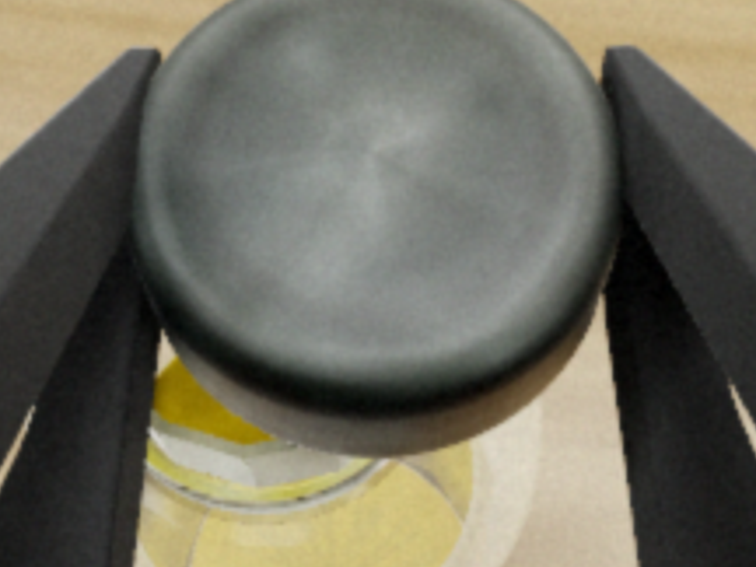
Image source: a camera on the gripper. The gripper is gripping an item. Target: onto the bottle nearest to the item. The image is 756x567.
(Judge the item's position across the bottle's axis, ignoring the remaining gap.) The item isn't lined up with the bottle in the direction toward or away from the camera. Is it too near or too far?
Too near

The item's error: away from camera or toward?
Toward the camera.

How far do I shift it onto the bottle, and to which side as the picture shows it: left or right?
12 mm to the left

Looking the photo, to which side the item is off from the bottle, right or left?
Right

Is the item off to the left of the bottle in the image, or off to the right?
It's off to the right.
